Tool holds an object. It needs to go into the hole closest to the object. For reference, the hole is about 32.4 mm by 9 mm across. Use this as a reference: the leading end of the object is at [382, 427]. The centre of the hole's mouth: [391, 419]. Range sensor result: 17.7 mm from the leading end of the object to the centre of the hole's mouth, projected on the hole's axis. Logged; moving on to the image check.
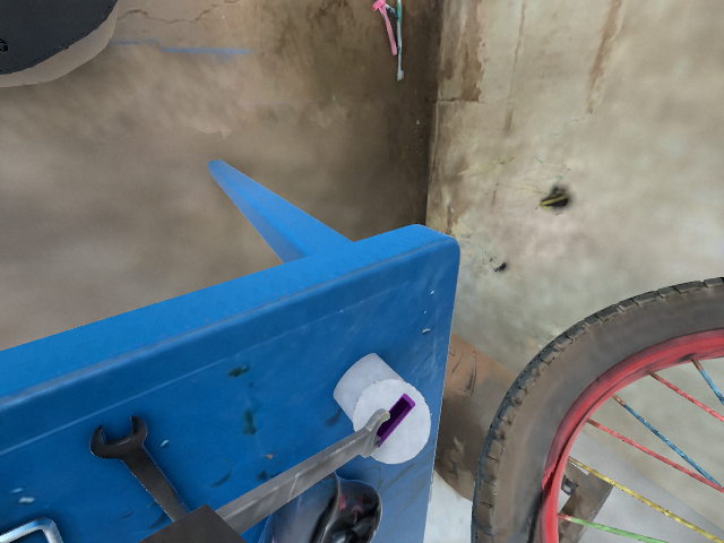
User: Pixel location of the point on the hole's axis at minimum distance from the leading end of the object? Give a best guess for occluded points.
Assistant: [392, 423]
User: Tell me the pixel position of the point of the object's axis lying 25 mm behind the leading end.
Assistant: [364, 438]
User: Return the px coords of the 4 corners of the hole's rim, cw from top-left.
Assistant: [402, 396], [412, 406], [380, 444], [370, 433]
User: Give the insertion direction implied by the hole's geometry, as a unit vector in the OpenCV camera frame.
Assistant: [0.06, 0.31, 0.95]
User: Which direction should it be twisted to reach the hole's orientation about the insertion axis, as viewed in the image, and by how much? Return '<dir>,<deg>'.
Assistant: clockwise,18
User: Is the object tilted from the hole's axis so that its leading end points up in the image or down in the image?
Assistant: up
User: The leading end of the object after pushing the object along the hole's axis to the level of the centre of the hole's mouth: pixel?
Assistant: [382, 423]
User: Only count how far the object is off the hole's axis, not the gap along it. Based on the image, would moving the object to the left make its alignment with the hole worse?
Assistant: Yes
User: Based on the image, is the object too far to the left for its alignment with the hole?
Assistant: Yes
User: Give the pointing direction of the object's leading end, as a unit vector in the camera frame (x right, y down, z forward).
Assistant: [0.47, 0.15, 0.87]
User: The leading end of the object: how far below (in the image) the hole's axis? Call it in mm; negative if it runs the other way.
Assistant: 2
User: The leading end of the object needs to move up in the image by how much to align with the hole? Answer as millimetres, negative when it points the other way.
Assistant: 2
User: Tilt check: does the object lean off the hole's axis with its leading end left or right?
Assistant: right
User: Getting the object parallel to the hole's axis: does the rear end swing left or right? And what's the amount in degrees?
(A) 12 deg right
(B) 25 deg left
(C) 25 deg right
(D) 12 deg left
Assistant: C
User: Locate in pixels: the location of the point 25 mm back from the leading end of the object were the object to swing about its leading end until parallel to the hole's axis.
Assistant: [382, 433]
